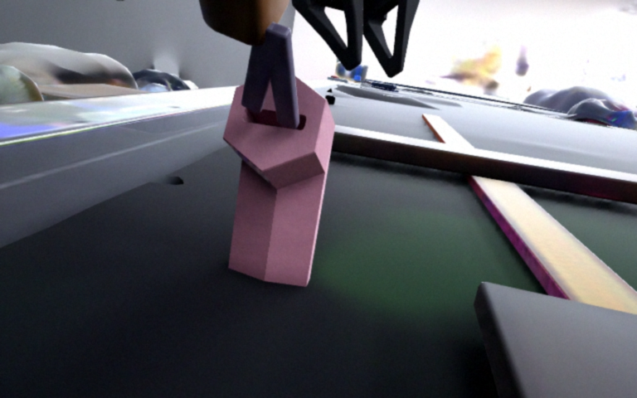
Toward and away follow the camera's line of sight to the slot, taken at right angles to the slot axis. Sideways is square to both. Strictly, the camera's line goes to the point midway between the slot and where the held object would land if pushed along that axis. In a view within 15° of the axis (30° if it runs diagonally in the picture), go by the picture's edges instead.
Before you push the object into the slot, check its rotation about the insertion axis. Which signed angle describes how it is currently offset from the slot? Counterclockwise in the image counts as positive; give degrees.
-11°

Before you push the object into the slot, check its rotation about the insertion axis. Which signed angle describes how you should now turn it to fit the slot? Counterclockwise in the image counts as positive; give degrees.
+11°

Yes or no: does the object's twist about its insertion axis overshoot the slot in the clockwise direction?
Yes

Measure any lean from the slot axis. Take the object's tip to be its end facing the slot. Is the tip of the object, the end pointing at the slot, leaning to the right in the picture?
No

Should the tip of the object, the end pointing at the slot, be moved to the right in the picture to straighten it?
Yes
